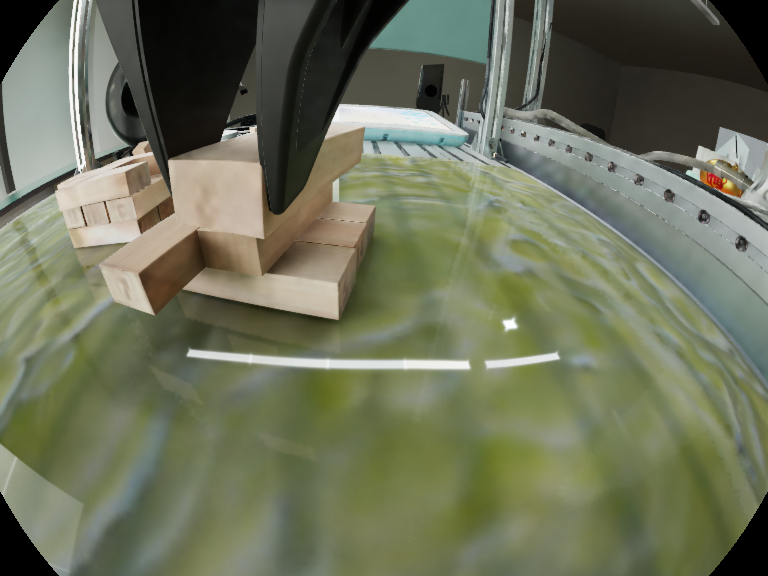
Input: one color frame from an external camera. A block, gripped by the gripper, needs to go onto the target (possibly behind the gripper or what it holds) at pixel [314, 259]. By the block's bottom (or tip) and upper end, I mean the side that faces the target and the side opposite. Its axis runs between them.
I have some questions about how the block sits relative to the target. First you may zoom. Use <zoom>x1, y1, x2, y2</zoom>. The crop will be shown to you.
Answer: <zoom>140, 110, 410, 380</zoom>
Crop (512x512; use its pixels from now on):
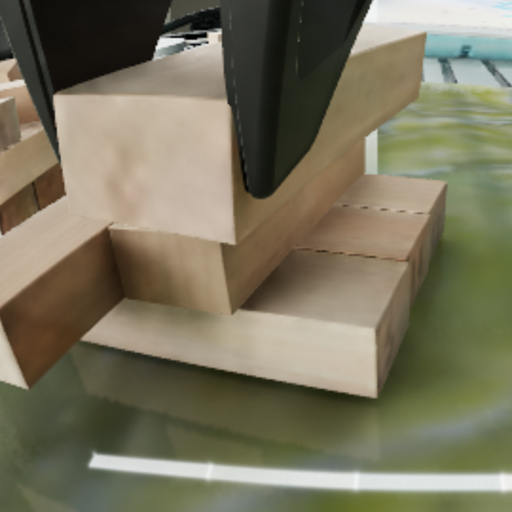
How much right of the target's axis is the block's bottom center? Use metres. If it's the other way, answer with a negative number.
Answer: -0.0055
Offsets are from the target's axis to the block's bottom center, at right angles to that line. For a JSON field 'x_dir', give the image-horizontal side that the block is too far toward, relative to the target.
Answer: left
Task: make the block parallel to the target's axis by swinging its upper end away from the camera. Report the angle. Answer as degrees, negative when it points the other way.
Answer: 2
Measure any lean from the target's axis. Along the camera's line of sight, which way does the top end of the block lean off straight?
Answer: Toward the camera
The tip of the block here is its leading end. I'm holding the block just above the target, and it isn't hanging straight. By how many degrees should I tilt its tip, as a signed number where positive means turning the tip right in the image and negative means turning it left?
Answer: 4°
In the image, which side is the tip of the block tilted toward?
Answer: Left
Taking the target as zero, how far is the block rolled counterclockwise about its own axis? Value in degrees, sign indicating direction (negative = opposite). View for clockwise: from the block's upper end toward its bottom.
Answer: -1
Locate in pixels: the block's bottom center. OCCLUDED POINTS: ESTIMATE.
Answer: [289, 133]
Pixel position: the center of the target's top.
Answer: [330, 283]
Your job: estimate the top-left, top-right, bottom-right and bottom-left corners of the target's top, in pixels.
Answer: [294, 247], [413, 261], [376, 331], [237, 309]
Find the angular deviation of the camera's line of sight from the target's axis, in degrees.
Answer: 60
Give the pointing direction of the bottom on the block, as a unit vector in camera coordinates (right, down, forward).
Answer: [-0.14, 0.80, 0.58]
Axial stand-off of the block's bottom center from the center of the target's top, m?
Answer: 0.0281 m
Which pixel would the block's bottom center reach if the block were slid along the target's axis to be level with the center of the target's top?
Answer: [300, 285]
